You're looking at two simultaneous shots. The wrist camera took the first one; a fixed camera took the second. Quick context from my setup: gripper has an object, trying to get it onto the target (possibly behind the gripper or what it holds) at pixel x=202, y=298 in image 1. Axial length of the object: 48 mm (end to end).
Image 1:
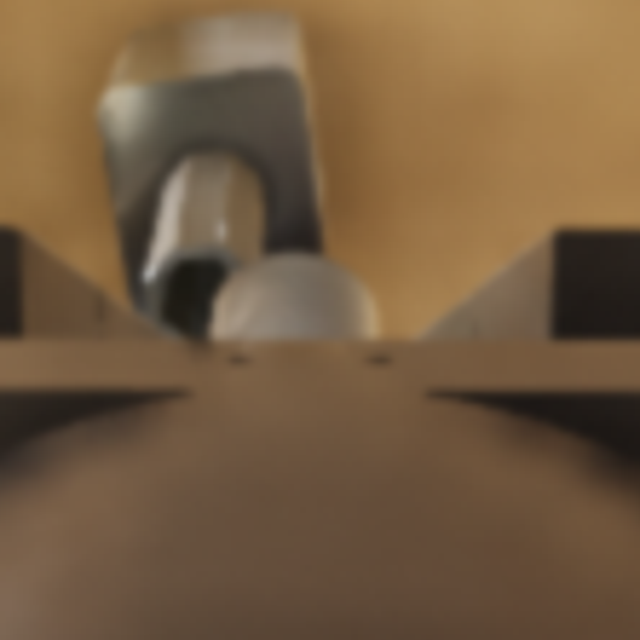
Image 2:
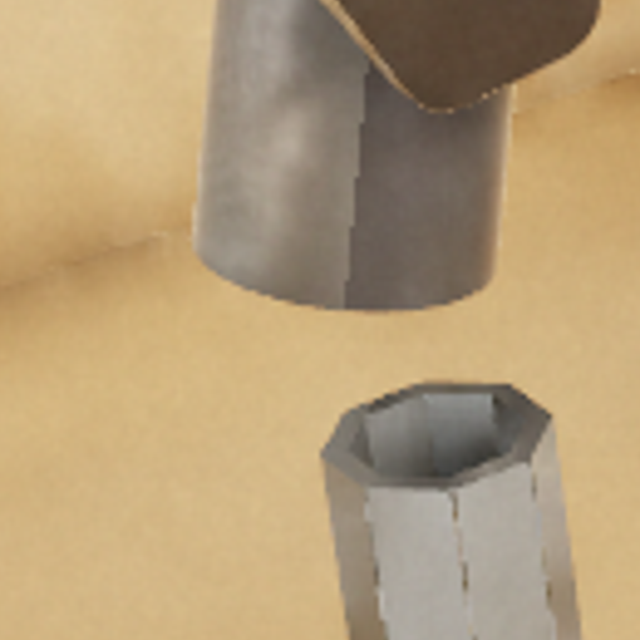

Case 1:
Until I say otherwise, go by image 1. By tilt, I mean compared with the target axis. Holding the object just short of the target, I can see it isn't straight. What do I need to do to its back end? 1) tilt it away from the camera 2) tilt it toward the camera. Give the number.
2
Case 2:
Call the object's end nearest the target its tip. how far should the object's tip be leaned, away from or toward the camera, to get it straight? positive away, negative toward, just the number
+13°
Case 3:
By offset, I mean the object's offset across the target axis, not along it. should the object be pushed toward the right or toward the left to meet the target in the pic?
toward the left
